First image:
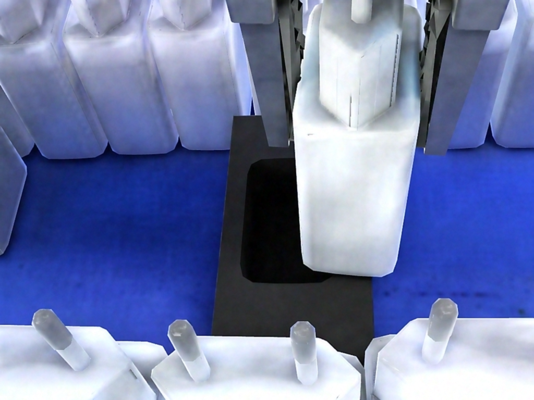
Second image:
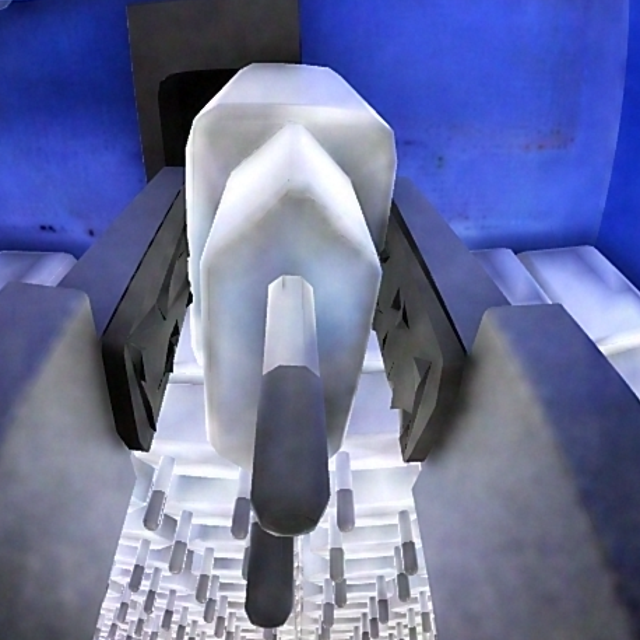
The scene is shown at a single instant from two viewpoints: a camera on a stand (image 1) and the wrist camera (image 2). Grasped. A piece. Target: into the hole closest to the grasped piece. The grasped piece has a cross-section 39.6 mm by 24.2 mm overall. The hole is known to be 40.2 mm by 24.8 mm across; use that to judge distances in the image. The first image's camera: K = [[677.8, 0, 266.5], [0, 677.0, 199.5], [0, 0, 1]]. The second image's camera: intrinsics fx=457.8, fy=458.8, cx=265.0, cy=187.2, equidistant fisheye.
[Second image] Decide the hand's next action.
Turn the piece 6 degrees counterclockwise, as seen from its tail end. Move the piece 15.7 mm left and 6.9 mm farther from the camera. Then slide it straight in.
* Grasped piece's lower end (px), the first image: (353, 211)
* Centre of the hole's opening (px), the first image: (289, 216)
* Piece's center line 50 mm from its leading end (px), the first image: (359, 77)
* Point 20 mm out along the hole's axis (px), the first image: (284, 173)
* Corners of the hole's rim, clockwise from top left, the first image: (248, 158), (334, 157), (335, 283), (238, 283)
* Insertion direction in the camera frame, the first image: [0.09, 0.56, 0.82]
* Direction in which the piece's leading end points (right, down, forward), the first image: [0.07, 0.57, 0.82]
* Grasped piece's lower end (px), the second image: (285, 148)
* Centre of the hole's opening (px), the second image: (214, 153)
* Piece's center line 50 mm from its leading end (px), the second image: (284, 252)
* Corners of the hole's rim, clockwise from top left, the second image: (155, 73), (261, 66), (270, 228), (174, 229)
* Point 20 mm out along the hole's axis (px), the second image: (197, 183)
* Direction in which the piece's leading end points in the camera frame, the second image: [0.04, -0.35, 0.94]
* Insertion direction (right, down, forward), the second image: [0.06, -0.37, 0.93]
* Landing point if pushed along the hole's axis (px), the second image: (285, 147)
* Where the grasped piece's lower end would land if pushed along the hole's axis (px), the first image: (353, 213)
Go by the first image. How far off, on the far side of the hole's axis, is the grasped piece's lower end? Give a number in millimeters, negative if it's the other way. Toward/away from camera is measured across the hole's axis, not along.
+0.1
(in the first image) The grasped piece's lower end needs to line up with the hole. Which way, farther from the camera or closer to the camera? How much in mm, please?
Closer, 0.1 mm
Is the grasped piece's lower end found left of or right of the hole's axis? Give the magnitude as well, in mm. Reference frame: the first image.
Right, 17.1 mm
